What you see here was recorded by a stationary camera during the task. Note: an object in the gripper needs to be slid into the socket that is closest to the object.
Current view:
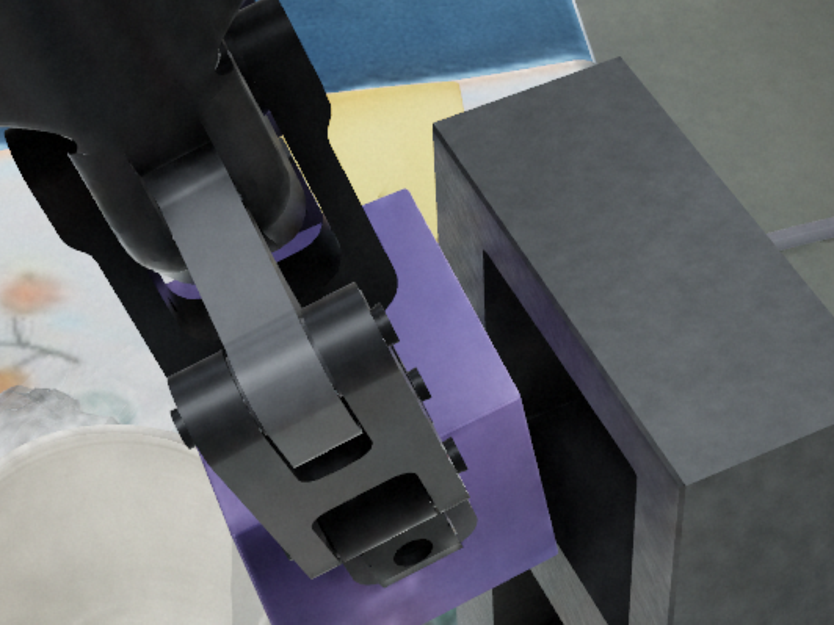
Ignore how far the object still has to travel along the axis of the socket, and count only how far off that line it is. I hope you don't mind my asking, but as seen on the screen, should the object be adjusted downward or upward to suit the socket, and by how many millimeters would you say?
Downward, 17.3 mm

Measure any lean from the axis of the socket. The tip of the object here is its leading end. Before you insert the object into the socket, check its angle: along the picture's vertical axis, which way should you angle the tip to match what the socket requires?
Down

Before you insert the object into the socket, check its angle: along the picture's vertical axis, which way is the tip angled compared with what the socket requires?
Up

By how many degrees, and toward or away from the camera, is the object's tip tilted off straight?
9 degrees, toward the camera.

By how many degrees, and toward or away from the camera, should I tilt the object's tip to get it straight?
9 degrees, away from the camera.

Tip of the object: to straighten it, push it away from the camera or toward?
Away
